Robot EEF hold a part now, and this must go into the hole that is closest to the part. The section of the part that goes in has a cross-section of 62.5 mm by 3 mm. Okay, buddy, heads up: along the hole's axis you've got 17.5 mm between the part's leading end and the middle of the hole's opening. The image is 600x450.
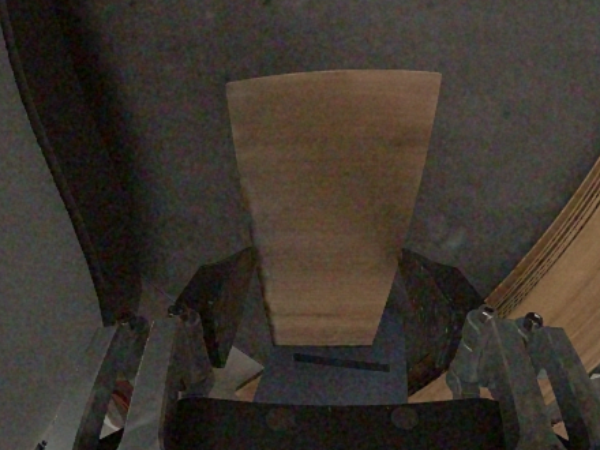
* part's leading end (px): [322, 344]
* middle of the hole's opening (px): [340, 363]
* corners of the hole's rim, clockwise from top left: [293, 352], [389, 364], [389, 372], [291, 360]
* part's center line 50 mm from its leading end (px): [325, 297]
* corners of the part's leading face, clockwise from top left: [273, 341], [370, 342], [371, 346], [272, 345]
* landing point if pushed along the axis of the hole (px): [321, 362]

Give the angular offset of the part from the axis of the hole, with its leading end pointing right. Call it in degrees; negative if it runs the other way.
-1

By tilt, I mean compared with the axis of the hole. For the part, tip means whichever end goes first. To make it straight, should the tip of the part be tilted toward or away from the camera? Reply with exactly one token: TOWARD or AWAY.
TOWARD

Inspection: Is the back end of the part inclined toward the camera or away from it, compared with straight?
The back end is inclined 14° toward the camera.

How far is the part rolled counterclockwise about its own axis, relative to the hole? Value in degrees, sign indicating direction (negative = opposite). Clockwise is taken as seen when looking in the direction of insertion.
9

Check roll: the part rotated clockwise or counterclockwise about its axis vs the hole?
counterclockwise
